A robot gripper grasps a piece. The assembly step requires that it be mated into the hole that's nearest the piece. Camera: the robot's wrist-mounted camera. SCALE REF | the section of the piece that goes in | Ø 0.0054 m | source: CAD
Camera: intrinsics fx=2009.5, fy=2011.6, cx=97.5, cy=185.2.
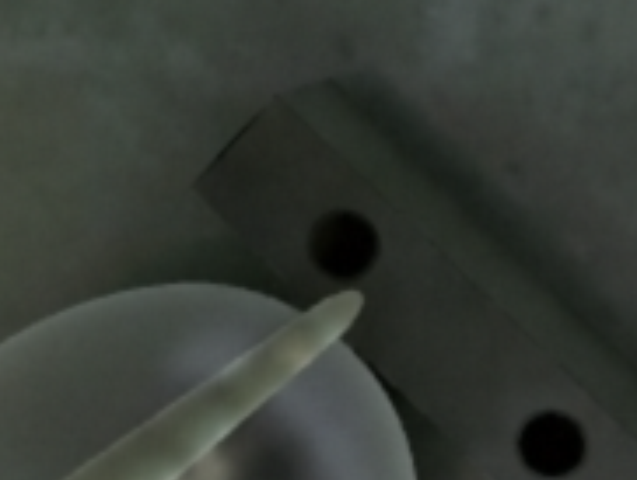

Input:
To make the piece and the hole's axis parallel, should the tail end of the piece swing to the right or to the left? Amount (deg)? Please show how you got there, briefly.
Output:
Leading end at (355, 298)
50 mm back along its center line: (284, 354)
If it were straight, that would be at (296, 359)
The difference has a component of 11.5 px to the left
At about 7.85 px/mm, that's 11.5 / 7.85 = 1.5 mm
Its tail end leans asin(1.5 / 50) = 2° that way, so its leading end points to the right
=> right, 2 deg
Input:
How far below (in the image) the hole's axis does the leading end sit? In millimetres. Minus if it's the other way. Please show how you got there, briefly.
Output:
Leading end at (355, 298), hole at (343, 245)
Gap along the axis ≈ 9.5 mm
Pushed straight in, it lands at (365, 289)
Its miss has a component of 42.4 px toward the bottom of the picture
Scale that way ≈ 6.42 px/mm
Offset = 42.4 / 6.42 = 6.6 mm
=> 6.6
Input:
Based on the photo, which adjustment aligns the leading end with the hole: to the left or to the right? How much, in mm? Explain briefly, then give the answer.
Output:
Leading end at (355, 298), hole at (343, 245)
Gap along the axis ≈ 9.5 mm
Pushed straight in, it lands at (365, 289)
Its miss has a component of 22.3 px to the right
Scale that way ≈ 6.46 px/mm
Offset = 22.3 / 6.46 = 3.5 mm
=> left, 3.5 mm
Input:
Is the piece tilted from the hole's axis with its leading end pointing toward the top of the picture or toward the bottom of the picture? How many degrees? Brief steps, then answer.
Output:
Leading end at (355, 298)
50 mm back along its center line: (284, 354)
If it were straight, that would be at (296, 359)
The difference has a component of 4.8 px toward the top of the picture
At about 7.83 px/mm, that's 4.8 / 7.83 = 0.6 mm
Its tail end leans asin(0.6 / 50) = 1° that way, so its leading end points toward the bottom of the picture
=> down, 1 deg
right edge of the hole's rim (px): (374, 246)
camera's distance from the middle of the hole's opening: 31.3 cm
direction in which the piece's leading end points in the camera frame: [0.30, -0.09, 0.95]
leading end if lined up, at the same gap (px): (333, 253)
